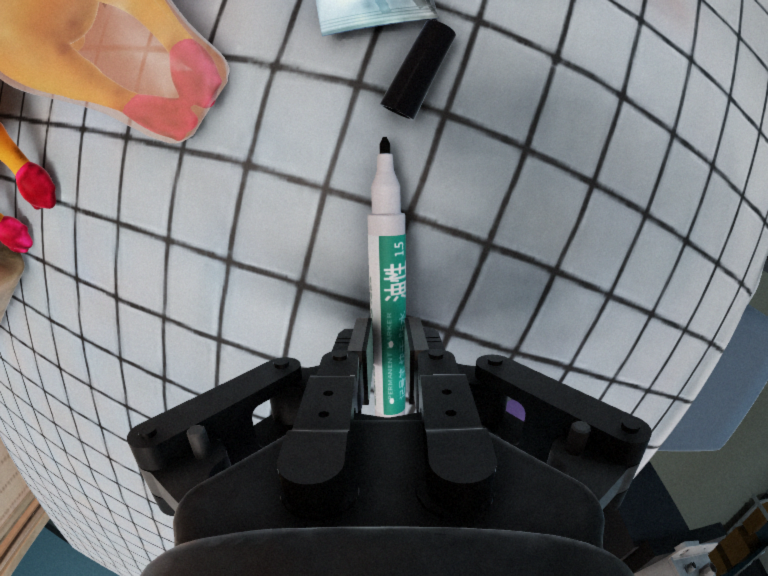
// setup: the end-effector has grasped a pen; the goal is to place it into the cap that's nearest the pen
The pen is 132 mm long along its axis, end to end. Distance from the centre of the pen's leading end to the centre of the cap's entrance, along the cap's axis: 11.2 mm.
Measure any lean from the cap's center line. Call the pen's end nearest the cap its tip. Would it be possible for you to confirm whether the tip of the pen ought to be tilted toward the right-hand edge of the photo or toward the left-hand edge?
It ought to be tilted toward the right-hand edge.

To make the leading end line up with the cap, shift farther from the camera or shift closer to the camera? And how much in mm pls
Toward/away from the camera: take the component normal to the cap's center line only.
Unclear from this view: probably between 3.0 mm closer and 16.0 mm farther. I'd look again from closer, or from another side.

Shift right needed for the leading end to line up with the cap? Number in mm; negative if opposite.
-0.1

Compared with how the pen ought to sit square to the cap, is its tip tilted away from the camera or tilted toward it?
Away from the camera
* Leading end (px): (384, 136)
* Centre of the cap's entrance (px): (396, 112)
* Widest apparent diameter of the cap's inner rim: 30 px
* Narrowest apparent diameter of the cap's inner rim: 3 px
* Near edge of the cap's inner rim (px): (397, 111)
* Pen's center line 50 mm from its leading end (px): (387, 258)
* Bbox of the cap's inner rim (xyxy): [383, 105, 410, 118]
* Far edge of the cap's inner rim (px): (396, 113)
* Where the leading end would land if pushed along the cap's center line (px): (396, 112)
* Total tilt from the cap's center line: 28°
